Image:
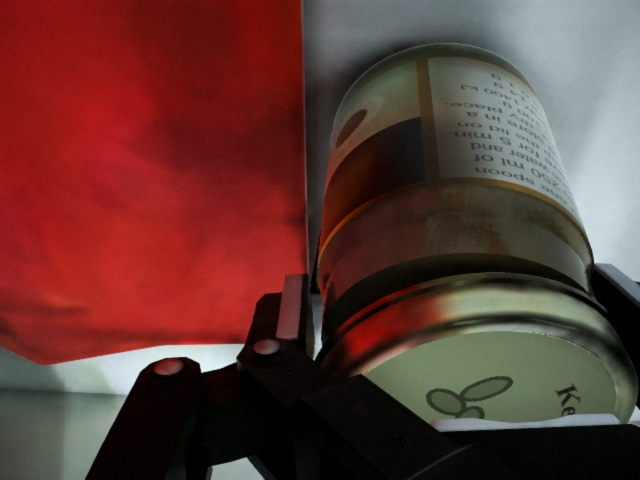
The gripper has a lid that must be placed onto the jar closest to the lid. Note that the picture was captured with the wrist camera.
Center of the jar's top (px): [456, 344]
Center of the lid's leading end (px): [462, 385]
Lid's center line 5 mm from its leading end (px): [466, 402]
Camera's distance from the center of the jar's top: 15.0 cm
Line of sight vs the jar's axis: 56 degrees
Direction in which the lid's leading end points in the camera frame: [-0.02, -0.63, 0.77]
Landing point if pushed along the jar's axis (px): [459, 355]
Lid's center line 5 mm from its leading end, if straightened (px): [464, 404]
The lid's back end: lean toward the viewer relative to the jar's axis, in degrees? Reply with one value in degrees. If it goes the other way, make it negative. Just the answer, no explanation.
5
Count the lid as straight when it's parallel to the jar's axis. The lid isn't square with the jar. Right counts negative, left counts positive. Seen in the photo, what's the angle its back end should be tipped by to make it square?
7°
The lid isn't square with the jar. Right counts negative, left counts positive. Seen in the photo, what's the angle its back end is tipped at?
-7°
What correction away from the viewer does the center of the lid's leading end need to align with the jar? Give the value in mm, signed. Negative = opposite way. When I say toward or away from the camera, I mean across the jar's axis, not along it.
-4.8
